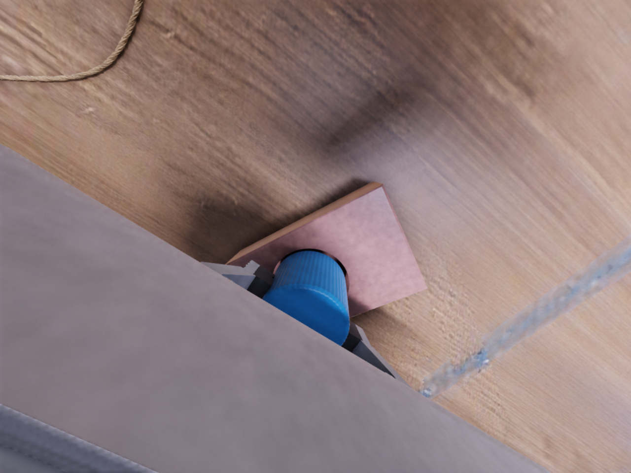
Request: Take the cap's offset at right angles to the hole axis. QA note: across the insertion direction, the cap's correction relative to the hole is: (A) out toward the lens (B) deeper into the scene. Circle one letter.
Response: B
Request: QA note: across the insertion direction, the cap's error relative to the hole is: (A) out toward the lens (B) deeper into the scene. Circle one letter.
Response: A
